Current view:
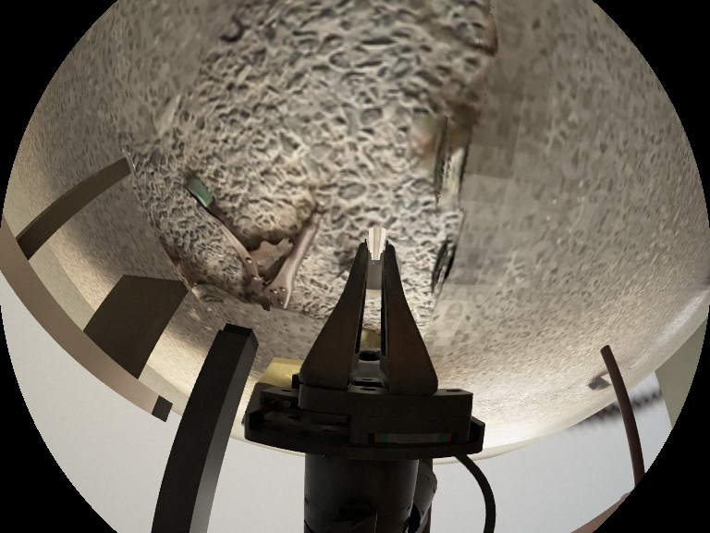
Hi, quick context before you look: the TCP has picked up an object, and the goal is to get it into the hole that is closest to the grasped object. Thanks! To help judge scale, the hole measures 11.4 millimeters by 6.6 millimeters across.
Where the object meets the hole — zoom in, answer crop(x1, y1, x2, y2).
crop(350, 200, 450, 300)
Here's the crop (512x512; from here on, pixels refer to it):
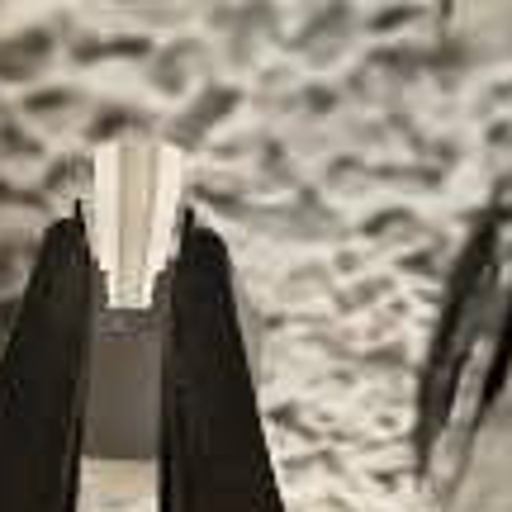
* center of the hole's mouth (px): [132, 310]
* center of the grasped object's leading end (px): [128, 297]
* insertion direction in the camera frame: [0.29, 0.24, 0.93]
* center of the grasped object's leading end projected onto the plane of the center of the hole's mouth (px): [146, 320]

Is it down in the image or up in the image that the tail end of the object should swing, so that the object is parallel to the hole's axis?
up

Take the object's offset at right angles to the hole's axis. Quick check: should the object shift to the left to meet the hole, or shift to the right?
It should shift to the left.

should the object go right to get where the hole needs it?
no

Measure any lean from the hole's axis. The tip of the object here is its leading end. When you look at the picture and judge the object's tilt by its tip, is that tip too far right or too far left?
The tip is too far left.

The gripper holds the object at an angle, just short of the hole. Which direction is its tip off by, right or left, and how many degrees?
Left, 13 degrees

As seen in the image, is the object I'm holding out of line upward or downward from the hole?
downward

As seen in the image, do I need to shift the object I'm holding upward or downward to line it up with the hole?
upward
